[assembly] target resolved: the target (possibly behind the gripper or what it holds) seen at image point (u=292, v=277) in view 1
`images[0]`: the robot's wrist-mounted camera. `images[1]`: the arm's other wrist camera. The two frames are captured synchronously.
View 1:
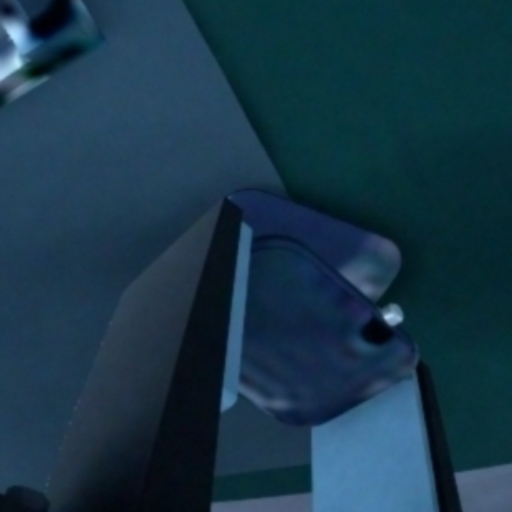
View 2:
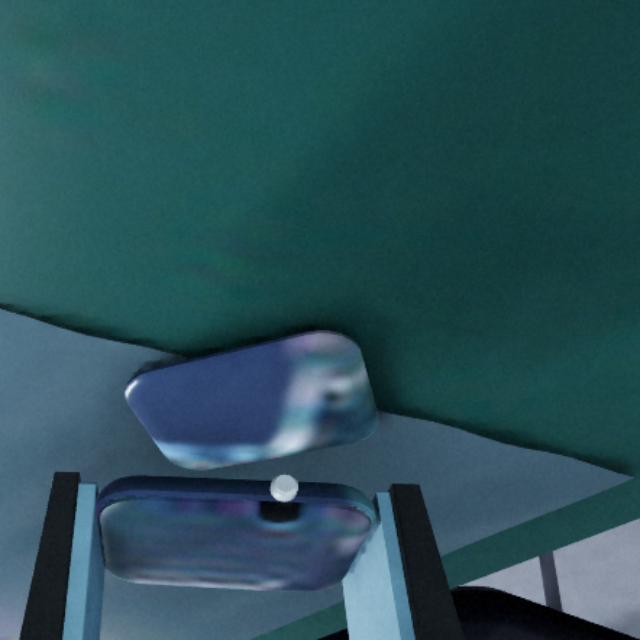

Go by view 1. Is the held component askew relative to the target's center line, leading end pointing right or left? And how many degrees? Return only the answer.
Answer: 1 deg right
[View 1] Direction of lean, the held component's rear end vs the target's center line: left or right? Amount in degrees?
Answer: 1 deg left
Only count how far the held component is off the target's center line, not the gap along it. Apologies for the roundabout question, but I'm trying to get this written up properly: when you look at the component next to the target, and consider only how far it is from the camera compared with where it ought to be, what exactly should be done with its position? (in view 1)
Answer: Move it farther from the camera
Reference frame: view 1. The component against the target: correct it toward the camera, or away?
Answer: away
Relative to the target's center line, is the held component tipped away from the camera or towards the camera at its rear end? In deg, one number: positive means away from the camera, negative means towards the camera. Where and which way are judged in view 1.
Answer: 0
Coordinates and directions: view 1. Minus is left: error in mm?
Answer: 0.9 mm
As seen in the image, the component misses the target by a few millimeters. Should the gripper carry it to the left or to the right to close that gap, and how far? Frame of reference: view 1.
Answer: To the left, 0.9 mm
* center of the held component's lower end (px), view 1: [296, 328]
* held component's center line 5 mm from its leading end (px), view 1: [296, 347]
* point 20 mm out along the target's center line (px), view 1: [292, 335]
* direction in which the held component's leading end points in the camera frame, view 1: [0.02, -0.72, 0.69]
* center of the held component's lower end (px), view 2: [227, 518]
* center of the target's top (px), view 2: [252, 414]
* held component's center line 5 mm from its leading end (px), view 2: [227, 545]
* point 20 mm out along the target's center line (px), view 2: [257, 500]
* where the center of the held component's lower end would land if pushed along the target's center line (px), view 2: [223, 392]
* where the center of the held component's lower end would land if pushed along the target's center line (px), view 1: [295, 245]
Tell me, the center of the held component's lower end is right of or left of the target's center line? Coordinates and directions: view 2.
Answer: left
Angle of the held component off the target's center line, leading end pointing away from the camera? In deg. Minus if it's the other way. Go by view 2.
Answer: -1
